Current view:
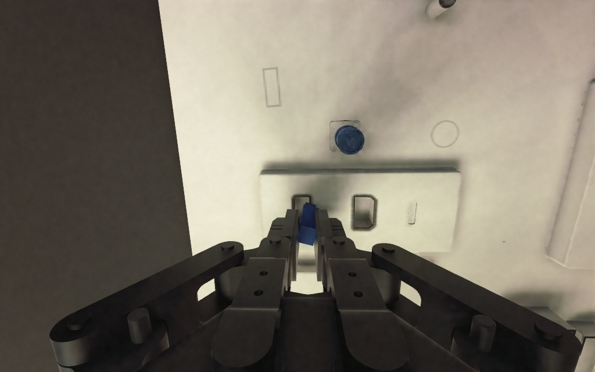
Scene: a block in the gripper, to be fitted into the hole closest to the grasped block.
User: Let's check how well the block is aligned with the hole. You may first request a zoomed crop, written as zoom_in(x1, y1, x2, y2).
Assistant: zoom_in(240, 160, 340, 260)
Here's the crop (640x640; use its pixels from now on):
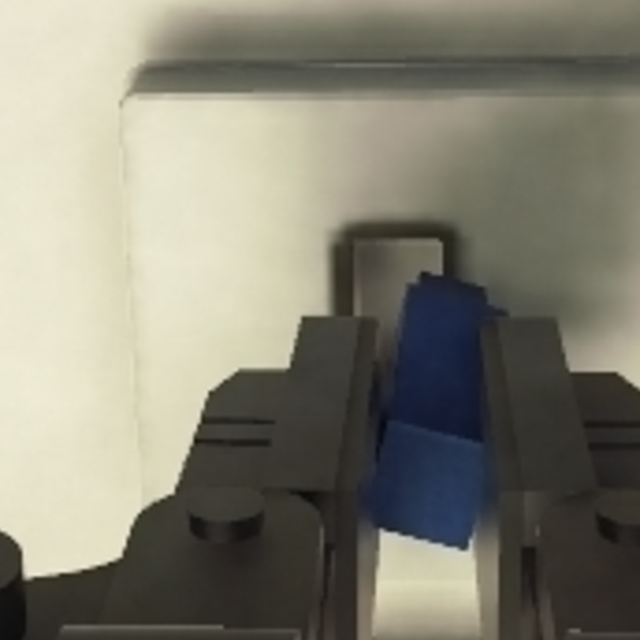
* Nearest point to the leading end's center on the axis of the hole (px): [399, 344]
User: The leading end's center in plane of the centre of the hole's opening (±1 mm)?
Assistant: Yes
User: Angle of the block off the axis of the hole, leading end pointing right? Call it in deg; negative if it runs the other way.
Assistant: 0
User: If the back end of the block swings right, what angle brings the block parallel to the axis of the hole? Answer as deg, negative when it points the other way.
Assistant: 0
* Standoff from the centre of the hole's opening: 0.1 cm
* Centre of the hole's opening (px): [400, 341]
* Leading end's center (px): [430, 364]
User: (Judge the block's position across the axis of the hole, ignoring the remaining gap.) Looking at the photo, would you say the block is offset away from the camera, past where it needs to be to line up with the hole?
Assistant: Yes
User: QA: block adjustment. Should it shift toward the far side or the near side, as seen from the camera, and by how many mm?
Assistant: Near side, 2 mm
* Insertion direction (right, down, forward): [0.04, -0.27, 0.96]
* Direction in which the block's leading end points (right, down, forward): [0.03, -0.26, 0.96]
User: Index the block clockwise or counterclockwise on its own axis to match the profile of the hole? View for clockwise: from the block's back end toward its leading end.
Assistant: Counterclockwise
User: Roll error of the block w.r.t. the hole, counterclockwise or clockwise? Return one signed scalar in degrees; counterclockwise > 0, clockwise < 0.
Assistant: -14
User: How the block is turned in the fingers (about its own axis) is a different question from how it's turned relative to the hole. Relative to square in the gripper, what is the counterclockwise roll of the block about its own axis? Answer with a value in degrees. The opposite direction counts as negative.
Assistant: -13
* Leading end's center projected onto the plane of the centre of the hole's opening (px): [430, 362]
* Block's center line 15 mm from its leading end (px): [430, 429]
